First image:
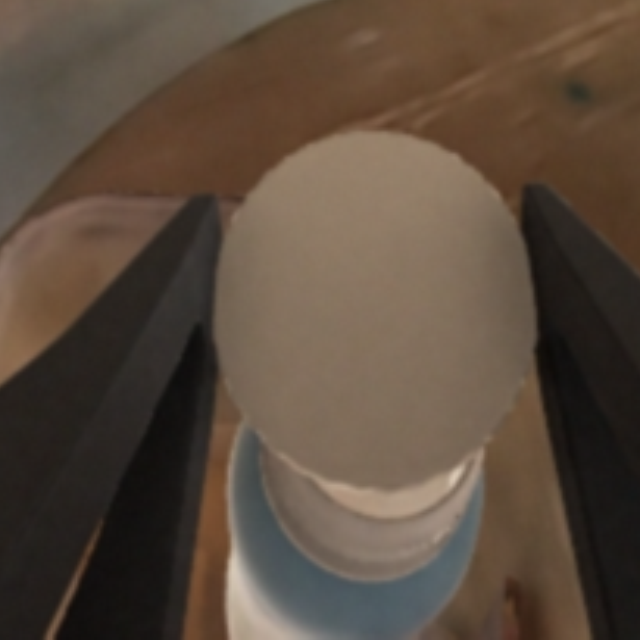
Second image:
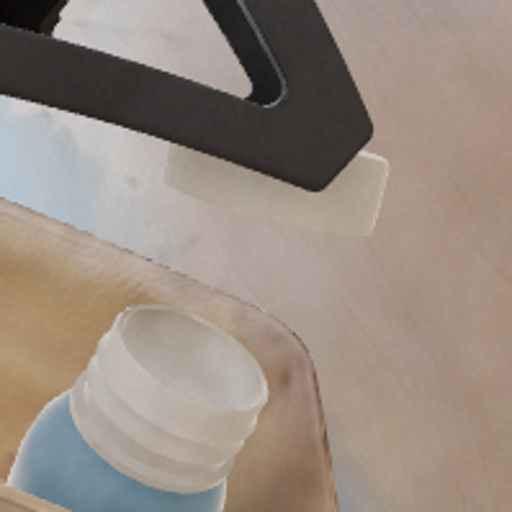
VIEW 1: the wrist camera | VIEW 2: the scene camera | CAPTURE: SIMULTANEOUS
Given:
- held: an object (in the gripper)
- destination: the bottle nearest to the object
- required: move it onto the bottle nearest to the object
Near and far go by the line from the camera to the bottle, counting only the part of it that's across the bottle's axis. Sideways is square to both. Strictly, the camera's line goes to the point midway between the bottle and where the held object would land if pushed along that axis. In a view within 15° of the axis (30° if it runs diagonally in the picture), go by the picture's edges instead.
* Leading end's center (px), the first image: (374, 309)
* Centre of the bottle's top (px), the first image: (382, 398)
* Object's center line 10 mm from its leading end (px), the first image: (373, 293)
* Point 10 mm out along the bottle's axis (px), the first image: (391, 373)
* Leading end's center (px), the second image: (267, 202)
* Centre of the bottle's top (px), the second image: (194, 353)
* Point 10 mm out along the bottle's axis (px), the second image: (217, 314)
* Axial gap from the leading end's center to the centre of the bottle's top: 33 mm
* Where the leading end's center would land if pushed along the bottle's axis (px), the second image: (192, 338)
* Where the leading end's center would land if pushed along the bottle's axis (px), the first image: (348, 403)
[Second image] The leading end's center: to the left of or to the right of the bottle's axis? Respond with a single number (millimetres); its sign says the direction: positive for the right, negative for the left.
-2
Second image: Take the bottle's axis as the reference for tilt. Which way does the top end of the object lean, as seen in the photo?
Left
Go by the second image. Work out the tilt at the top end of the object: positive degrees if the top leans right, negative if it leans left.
-15°
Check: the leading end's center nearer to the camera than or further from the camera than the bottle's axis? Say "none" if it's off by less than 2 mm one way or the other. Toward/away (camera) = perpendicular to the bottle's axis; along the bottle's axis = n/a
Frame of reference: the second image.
Further
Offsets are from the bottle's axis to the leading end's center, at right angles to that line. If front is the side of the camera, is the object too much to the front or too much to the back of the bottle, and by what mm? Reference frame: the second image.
Too much to the back, 5 mm.
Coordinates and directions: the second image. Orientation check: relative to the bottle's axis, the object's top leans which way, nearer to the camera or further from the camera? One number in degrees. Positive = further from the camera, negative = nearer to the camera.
6
